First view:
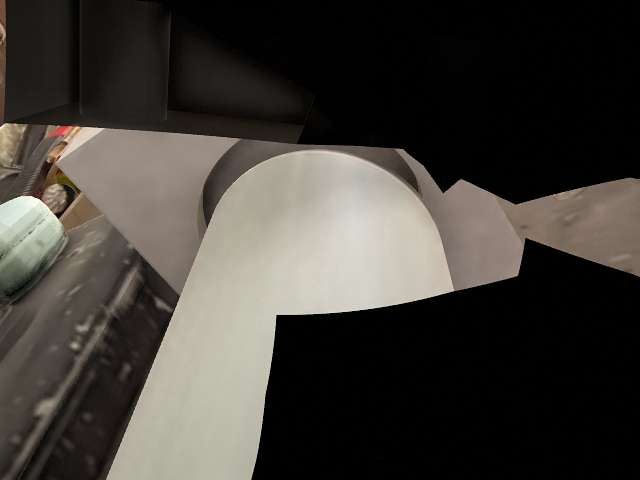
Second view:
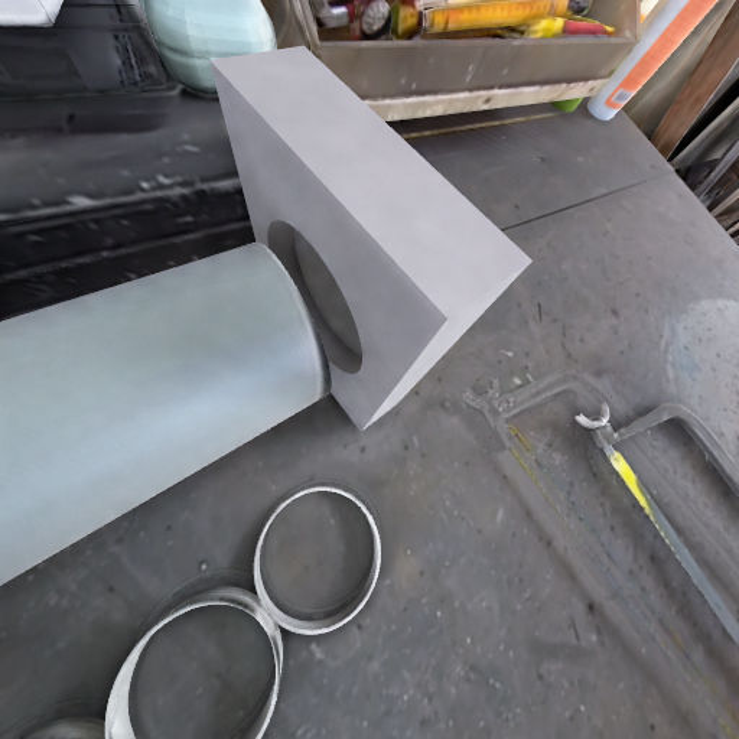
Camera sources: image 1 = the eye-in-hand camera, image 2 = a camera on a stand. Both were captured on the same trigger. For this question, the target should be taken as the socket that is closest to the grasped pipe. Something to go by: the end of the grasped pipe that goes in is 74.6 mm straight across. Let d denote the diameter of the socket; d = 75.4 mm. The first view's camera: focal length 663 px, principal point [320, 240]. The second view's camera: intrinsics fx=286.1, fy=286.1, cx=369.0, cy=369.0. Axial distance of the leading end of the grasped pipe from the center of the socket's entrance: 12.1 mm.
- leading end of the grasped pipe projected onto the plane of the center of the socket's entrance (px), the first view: [322, 240]
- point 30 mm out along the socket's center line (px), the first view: [314, 277]
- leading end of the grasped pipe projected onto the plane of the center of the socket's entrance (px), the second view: [313, 313]
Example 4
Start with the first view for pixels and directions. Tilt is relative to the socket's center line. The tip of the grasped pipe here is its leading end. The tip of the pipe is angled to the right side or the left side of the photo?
It is angled to the right side.
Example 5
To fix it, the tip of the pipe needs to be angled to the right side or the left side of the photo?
It needs to be angled to the left side.
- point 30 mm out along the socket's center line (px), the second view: [253, 337]
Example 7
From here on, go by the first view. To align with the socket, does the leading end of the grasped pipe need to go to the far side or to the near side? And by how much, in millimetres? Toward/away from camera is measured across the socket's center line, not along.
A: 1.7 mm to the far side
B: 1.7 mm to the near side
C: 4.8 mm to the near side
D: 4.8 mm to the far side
C
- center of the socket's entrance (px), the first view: [312, 228]
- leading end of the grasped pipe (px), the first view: [323, 259]
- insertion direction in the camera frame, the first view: [-0.03, -0.49, 0.87]
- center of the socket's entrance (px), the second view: [312, 306]
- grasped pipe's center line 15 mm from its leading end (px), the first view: [321, 284]
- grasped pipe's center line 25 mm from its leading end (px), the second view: [239, 348]
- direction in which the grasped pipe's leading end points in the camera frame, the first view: [0.04, -0.48, 0.87]
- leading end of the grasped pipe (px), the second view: [291, 324]
